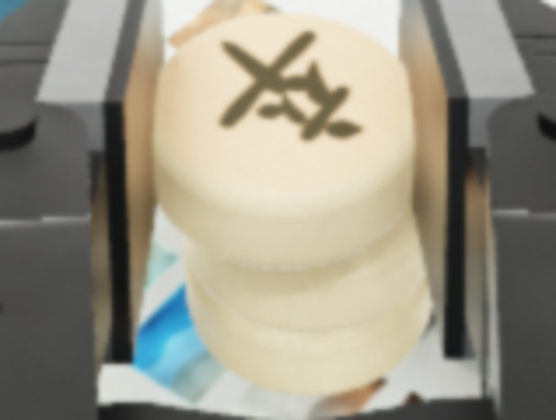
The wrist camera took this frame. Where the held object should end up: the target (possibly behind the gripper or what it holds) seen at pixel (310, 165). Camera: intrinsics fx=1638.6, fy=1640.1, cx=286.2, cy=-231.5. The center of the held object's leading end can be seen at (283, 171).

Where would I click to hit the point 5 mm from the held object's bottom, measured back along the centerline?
(283, 133)

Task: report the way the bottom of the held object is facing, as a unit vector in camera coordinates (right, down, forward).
[0.00, 0.85, 0.53]

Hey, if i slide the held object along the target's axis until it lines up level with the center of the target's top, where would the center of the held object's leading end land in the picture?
(283, 188)

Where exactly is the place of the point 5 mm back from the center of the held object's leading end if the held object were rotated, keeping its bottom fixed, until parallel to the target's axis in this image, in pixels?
(283, 134)

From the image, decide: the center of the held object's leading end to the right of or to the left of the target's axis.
Left

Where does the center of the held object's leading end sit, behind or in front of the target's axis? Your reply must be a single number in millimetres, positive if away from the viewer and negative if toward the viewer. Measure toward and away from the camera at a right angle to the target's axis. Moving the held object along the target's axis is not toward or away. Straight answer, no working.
-2.9
